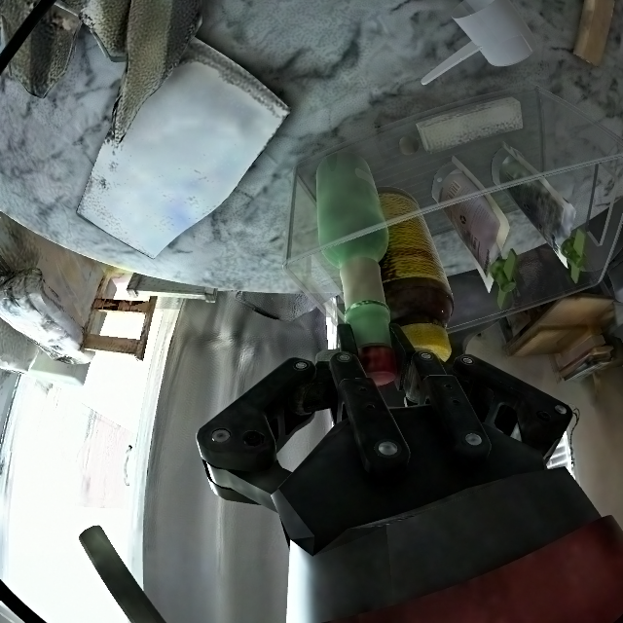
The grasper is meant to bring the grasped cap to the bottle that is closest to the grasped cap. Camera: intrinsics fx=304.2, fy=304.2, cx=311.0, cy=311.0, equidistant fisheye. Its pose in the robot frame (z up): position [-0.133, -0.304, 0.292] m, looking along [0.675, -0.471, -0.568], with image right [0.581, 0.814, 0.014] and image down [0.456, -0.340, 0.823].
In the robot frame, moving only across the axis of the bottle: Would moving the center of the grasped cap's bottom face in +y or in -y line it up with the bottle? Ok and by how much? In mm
-y, 0.7 mm
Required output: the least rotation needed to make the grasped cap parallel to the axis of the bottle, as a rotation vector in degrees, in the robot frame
[0, -1, 0]
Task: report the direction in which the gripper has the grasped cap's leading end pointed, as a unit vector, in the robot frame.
[-0.01, 0.00, -1.00]
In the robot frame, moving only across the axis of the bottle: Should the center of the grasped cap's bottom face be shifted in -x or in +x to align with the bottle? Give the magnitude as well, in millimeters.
+x, 2.3 mm
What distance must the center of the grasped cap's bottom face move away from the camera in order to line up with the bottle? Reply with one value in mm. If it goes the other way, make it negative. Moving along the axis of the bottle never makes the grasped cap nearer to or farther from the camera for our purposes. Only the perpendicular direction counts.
2.4
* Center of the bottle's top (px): [371, 352]
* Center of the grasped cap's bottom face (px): [371, 355]
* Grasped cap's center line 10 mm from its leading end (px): [374, 373]
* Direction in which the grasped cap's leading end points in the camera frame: [-0.02, -0.83, 0.56]
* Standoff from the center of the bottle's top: 2.9 mm
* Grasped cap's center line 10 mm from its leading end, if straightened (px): [373, 373]
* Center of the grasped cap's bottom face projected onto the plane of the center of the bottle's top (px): [371, 350]
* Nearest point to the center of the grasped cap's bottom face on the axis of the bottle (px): [372, 357]
